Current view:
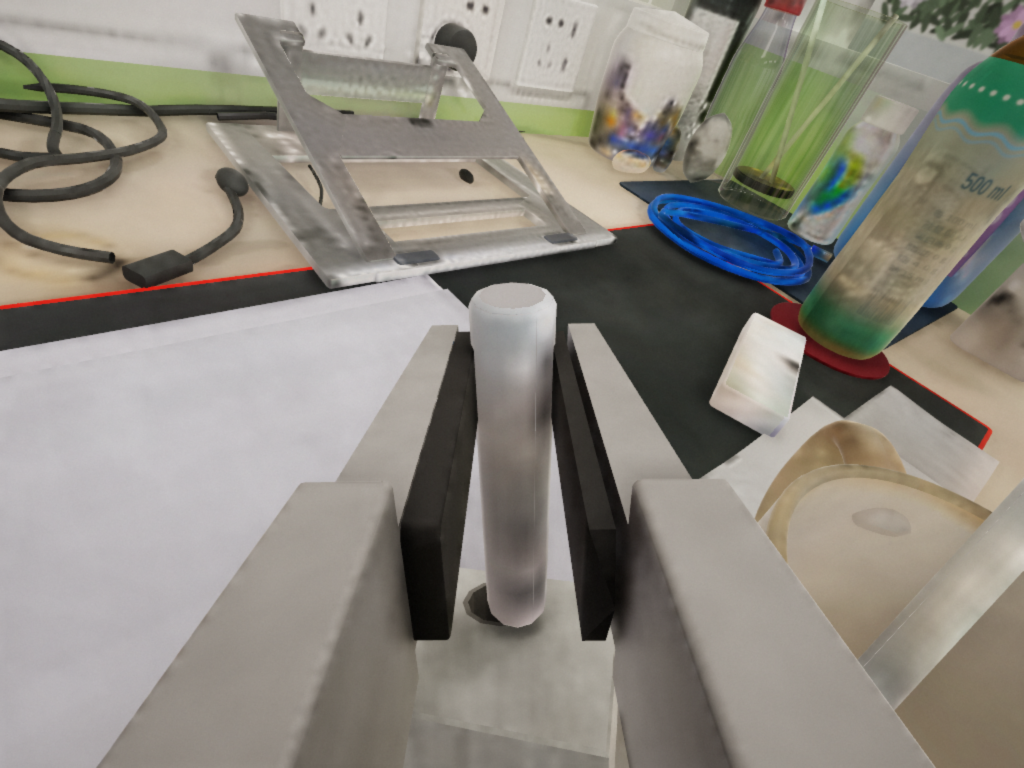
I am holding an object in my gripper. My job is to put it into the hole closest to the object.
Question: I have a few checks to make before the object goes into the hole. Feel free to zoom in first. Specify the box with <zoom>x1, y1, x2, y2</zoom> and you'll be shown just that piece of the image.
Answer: <zoom>350, 410, 690, 750</zoom>
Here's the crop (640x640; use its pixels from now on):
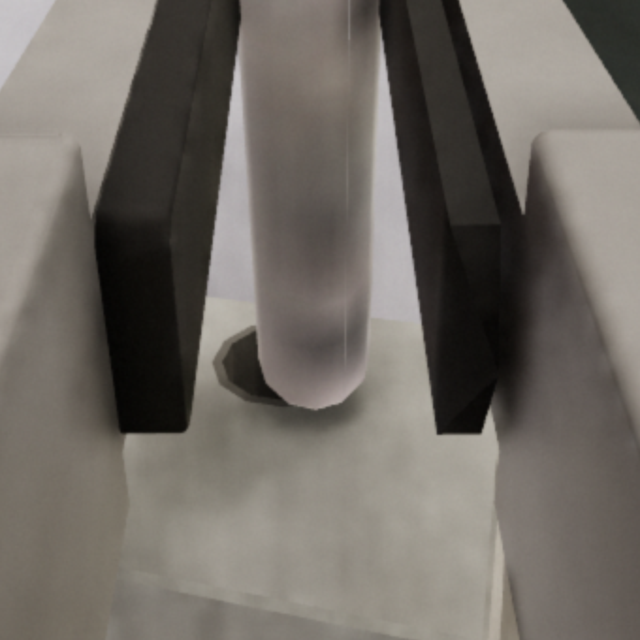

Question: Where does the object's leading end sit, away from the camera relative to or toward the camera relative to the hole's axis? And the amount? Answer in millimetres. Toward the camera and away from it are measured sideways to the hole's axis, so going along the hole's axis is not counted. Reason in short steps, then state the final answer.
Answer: Leading end at [314, 364], hole at [284, 360]
Gap along the axis ≈ 5.0 mm
Pushed straight in, it lands at [314, 405]
Its miss has a component of 45.6 px toward the camera
Scale that way ≈ 5.44 px/mm
Offset = 45.6 / 5.44 = 8.4 mm
Answer: Toward, 8.4 mm

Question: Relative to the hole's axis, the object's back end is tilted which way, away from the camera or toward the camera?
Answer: Toward

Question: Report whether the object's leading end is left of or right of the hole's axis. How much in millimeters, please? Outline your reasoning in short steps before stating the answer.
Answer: Leading end at [314, 364], hole at [284, 360]
Gap along the axis ≈ 5.0 mm
Pushed straight in, it lands at [314, 405]
Its miss has a component of 29.3 px right
Scale that way ≈ 8.78 px/mm
Offset = 29.3 / 8.78 = 3.3 mm
Answer: Right, 3.3 mm

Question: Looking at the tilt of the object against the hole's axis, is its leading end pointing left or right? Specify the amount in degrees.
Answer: Right, 1°
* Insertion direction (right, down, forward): [0.01, 0.98, 0.18]
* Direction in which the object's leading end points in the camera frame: [0.01, 0.84, 0.54]
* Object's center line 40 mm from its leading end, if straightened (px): [310, 6]
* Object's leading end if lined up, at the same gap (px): [283, 321]
